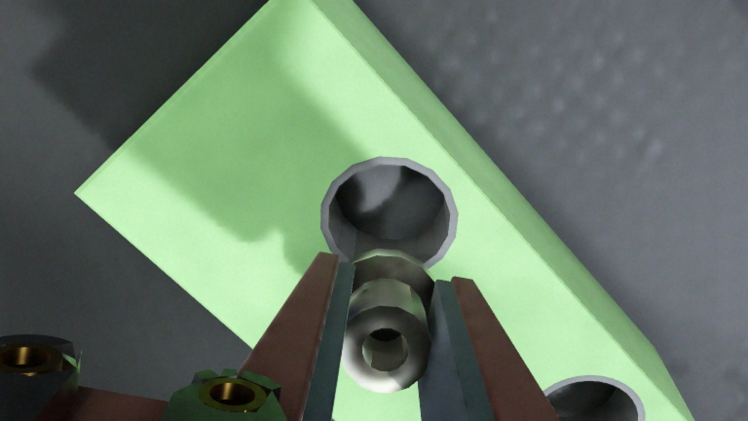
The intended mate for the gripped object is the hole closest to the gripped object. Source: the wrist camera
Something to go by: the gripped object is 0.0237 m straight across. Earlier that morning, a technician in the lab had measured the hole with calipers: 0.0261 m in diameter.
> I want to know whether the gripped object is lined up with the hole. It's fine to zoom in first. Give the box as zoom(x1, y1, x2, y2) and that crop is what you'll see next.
zoom(200, 1, 620, 421)
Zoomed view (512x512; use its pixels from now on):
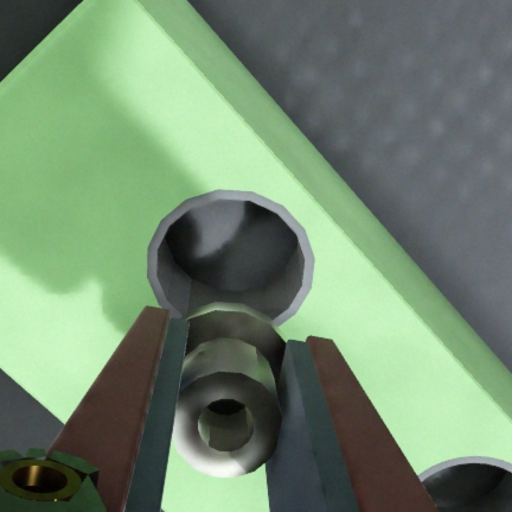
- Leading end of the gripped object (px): [225, 369]
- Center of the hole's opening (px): [230, 268]
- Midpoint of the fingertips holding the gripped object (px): [227, 392]
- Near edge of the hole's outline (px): [233, 198]
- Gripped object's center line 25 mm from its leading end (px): [224, 420]
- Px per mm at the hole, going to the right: 5.6
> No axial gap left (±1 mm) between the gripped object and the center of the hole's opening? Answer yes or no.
No
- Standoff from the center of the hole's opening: 11 mm
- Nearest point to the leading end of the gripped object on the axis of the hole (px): [228, 296]
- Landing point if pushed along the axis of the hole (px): [226, 337]
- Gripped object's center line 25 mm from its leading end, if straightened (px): [220, 463]
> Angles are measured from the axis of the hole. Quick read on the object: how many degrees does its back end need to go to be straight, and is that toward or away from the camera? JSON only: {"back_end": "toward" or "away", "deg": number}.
{"back_end": "away", "deg": 16.0}
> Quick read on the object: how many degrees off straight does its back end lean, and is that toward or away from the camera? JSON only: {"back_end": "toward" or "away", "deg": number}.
{"back_end": "toward", "deg": 16.0}
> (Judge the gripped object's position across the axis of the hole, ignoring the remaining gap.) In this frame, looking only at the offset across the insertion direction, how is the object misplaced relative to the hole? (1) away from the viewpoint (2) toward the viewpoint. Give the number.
1
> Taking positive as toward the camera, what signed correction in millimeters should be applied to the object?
+14 mm
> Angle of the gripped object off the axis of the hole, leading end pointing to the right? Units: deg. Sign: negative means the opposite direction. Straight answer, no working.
-0.7
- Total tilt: 16.0°
